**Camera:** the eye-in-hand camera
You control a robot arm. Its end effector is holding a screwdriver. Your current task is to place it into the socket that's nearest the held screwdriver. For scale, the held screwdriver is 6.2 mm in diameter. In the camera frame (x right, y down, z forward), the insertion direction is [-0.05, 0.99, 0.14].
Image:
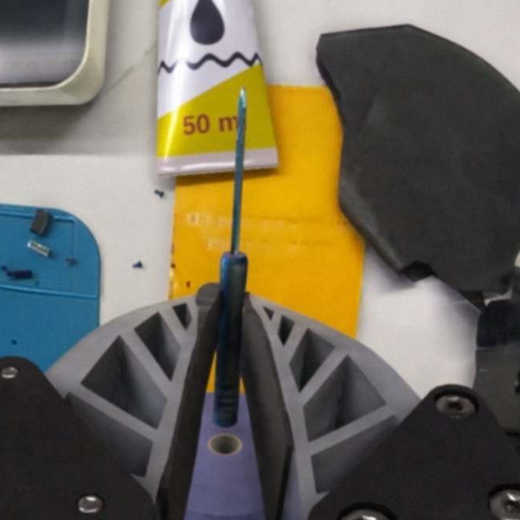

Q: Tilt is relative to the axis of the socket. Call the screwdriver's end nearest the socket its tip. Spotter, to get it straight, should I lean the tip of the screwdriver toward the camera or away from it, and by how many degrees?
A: Away from the camera, 3°
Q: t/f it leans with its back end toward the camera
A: false
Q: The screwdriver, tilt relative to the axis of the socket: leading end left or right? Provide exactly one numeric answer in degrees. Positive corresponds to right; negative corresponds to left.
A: 0
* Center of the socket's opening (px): (224, 444)
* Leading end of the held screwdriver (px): (225, 421)
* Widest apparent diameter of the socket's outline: 29 px
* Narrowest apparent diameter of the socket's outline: 18 px
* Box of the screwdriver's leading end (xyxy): [212, 415, 237, 429]
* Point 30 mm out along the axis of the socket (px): (230, 348)
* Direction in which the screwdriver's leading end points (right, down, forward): [-0.05, 0.99, 0.09]
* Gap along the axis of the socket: 8 mm
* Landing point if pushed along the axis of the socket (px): (223, 443)
